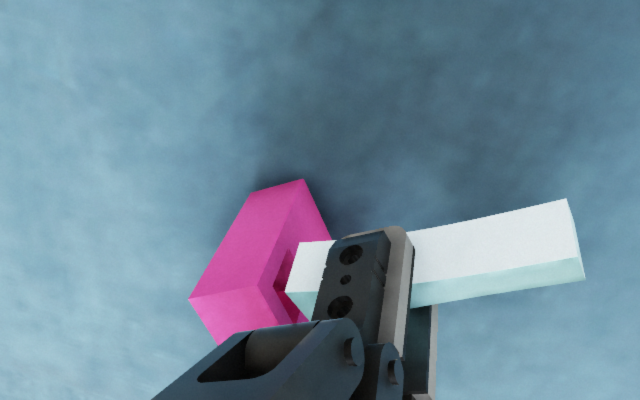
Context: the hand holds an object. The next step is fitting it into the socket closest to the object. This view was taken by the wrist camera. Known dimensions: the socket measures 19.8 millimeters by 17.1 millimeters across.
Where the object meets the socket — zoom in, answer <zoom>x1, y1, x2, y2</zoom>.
<zoom>200, 70, 530, 400</zoom>
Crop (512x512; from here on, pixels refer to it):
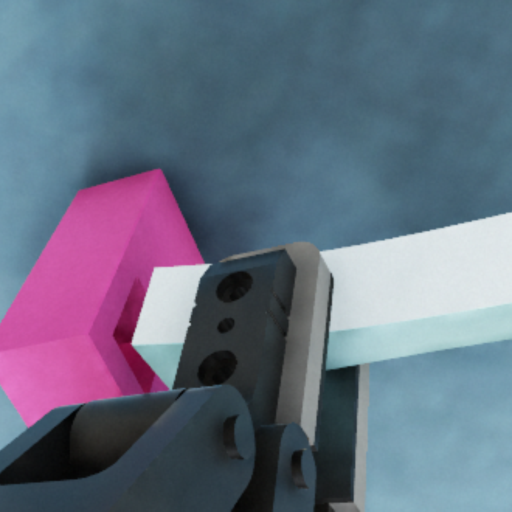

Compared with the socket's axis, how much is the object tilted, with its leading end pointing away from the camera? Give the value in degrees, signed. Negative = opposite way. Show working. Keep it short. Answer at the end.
If it were straight, the object would be seen about 66° from end-on
It's seen about 59° from end-on
Its tail end leans 66 - 59 = 7° closer to the camera, so its leading end points farther from the camera
=> 7

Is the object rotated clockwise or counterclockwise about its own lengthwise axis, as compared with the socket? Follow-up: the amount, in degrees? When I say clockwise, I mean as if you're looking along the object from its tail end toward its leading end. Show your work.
Across its leading end, its midline runs from [153, 370] to [174, 293]
Matched to the socket, that would run from [148, 364] to [178, 299]
So it's rolled about 11° counterclockwise
=> 11 degrees counterclockwise

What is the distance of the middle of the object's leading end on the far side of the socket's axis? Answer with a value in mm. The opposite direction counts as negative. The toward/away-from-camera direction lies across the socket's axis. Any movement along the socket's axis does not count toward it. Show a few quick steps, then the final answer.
Leading end at [164, 330], socket at [142, 335]
Gap along the axis ≈ 8.0 mm
Pushed straight in, it lands at [128, 337]
Its miss has a component of 14.0 px closer to the camera
Scale that way ≈ 2.16 px/mm
Offset = 14.0 / 2.16 = 6.5 mm
=> -6.5
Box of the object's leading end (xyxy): [131, 267, 193, 394]
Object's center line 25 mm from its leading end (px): [279, 308]
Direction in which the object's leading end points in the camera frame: [-0.86, 0.23, 0.46]
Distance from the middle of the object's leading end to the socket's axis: 6.5 mm
